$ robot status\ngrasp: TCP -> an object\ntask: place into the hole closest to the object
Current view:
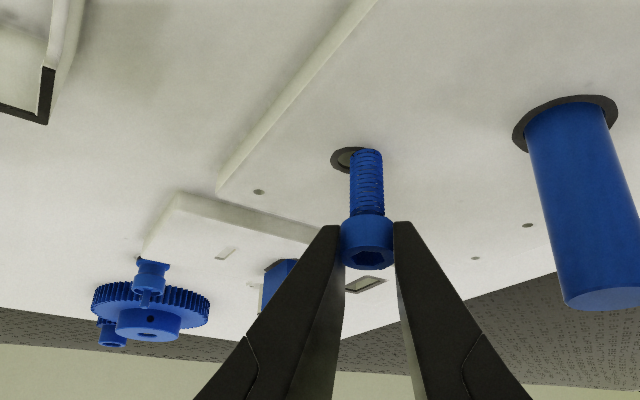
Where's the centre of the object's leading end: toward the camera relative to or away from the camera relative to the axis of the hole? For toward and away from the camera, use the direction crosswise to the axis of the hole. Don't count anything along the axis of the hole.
toward

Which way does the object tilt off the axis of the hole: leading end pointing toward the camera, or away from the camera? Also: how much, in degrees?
away, 4°

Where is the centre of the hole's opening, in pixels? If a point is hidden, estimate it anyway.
(354, 160)

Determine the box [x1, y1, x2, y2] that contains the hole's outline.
[337, 151, 371, 170]

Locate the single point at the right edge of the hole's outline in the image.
(371, 160)

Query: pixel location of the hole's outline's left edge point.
(337, 161)

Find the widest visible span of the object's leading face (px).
33 px

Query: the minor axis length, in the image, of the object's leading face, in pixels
20 px

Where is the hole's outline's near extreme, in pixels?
(354, 151)

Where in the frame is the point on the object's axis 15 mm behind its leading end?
(367, 208)

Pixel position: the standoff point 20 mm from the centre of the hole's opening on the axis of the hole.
(355, 230)

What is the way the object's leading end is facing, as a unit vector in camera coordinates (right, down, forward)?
[0.04, -0.84, 0.54]

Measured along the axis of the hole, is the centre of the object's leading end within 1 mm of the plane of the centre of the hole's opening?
yes

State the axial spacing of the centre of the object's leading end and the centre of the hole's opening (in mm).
0.7 mm

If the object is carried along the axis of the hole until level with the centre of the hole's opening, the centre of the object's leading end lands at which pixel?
(366, 156)
